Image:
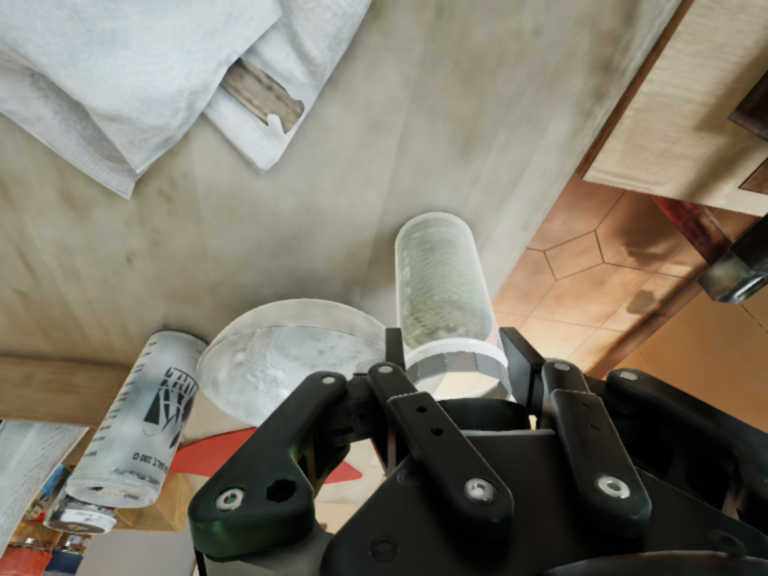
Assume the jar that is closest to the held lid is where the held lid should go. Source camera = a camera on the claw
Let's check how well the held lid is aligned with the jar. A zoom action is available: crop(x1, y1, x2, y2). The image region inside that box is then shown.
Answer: crop(320, 290, 550, 520)
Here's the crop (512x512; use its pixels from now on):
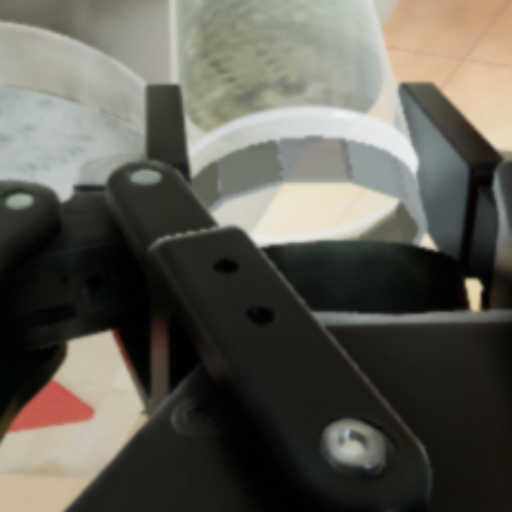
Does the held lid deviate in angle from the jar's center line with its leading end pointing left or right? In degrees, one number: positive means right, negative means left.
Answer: 2
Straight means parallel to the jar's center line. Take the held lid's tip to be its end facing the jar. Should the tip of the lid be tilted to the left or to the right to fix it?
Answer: The tip should be tilted to the left.
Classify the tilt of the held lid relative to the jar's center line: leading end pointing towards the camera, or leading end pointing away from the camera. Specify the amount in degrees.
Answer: Towards, 12°
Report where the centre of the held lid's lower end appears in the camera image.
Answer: x=312, y=281
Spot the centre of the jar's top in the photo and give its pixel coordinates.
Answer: x=302, y=243
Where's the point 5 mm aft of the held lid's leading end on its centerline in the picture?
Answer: x=316, y=311
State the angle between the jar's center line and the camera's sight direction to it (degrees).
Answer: 62°
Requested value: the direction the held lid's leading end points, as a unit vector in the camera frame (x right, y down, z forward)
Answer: [-0.01, -0.84, 0.55]
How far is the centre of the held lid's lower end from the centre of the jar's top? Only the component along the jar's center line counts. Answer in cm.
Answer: 0.78 cm
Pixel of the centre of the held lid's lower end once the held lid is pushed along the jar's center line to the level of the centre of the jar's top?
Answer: x=306, y=241
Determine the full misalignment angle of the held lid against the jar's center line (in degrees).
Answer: 12°
